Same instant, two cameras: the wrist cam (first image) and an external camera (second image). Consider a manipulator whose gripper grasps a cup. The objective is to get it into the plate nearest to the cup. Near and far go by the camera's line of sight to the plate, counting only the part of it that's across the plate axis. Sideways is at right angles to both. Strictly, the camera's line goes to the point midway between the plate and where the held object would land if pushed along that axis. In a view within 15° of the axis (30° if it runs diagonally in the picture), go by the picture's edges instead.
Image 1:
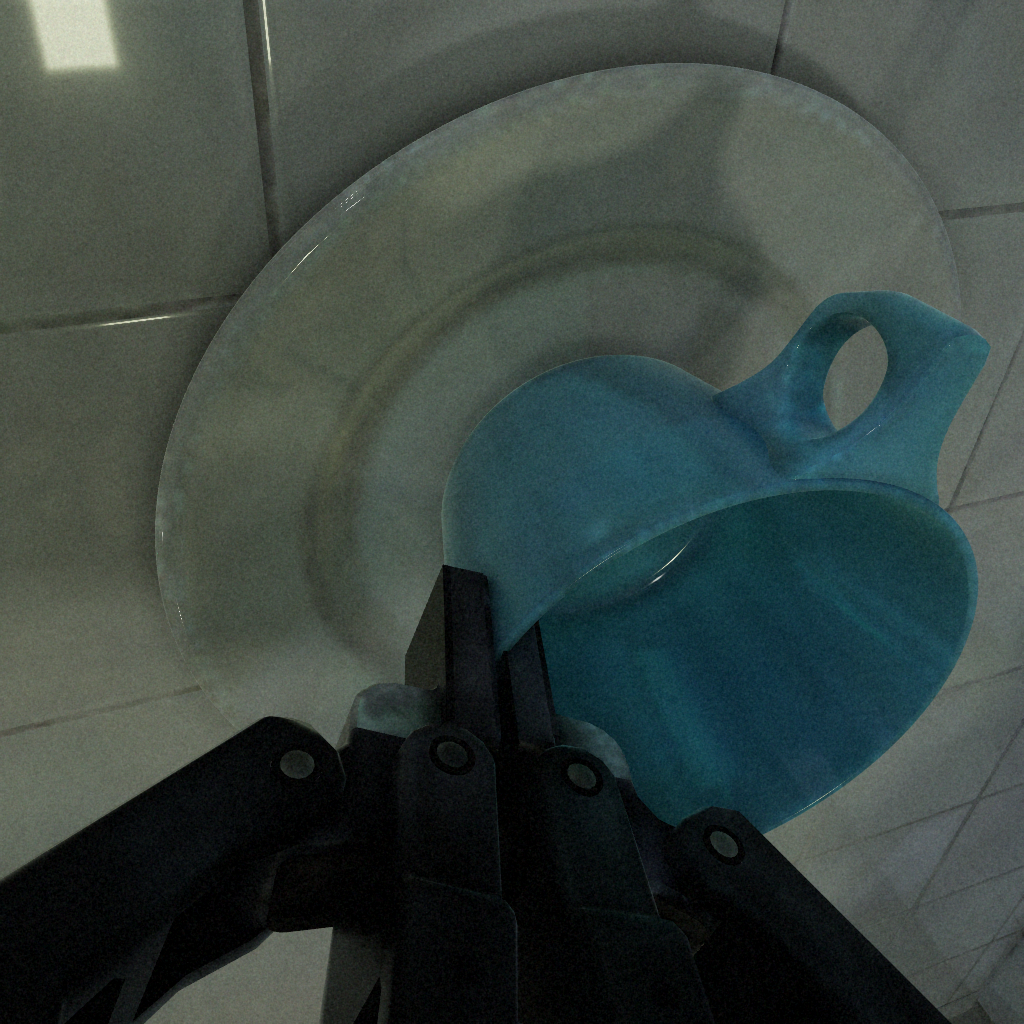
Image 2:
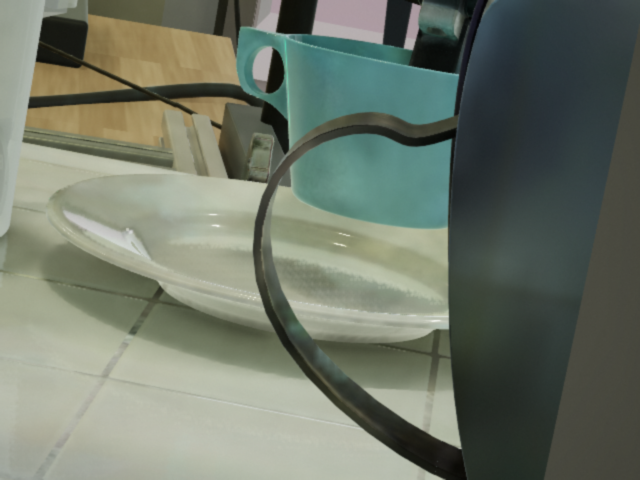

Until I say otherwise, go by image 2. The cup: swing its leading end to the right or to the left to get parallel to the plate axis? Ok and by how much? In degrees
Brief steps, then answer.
Leading end at [372, 211]
50 mm back along its center line: [397, 92]
If it were straight, that would be at [395, 92]
The difference has a component of 2.4 px to the right
At about 2.47 px/mm, that's 2.4 / 2.47 = 1.0 mm
Its tail end leans asin(1.0 / 50) = 1° that way, so its leading end points to the left
Final answer: Right, 1°

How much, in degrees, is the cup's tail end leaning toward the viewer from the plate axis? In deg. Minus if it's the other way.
-3

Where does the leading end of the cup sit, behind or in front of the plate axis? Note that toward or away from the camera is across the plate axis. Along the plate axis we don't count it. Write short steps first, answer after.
Image 2: leading end at [372, 211], plate at [310, 243]
Image 1: leading end at [589, 487], plate at [603, 513]
Let g be the gap along the axis, d the offset away from image 2's camera, and s the offset to the right in image 2
s ≈ 22.6 mm
In image 2 it looks 17.4 mm out along the axis: 0.98 g + 0.22 d = 17.4
In image 1 it looks 0.8 mm across the axis (right is positive): -0.86 d + 0.51 s = 0.8
Solving: g = 15.0 mm, d = 12.5 mm
Final answer: Behind
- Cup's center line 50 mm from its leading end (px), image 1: [690, 645]
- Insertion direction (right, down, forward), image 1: [-0.36, -0.60, 0.72]
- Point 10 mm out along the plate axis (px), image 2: [314, 219]
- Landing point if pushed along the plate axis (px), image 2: [366, 246]
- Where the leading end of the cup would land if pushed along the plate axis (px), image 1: [562, 449]

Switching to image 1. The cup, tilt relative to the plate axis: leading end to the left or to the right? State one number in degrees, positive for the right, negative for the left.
2

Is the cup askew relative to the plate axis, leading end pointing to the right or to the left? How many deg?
Right, 2°
